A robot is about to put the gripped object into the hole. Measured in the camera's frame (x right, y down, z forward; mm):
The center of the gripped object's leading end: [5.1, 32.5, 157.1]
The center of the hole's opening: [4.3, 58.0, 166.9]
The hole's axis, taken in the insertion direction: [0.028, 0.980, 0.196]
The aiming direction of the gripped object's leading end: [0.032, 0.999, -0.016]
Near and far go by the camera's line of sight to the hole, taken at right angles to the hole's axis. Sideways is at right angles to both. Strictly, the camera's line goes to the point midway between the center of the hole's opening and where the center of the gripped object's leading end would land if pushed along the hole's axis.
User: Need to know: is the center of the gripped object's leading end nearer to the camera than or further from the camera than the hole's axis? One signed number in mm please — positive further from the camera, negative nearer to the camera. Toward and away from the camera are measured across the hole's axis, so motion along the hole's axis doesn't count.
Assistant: -4.6

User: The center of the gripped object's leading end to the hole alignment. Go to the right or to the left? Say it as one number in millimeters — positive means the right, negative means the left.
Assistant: -1.6

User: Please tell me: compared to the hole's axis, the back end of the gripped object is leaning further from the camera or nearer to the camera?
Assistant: Further

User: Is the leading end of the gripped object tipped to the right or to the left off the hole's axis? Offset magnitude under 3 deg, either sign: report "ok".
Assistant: ok
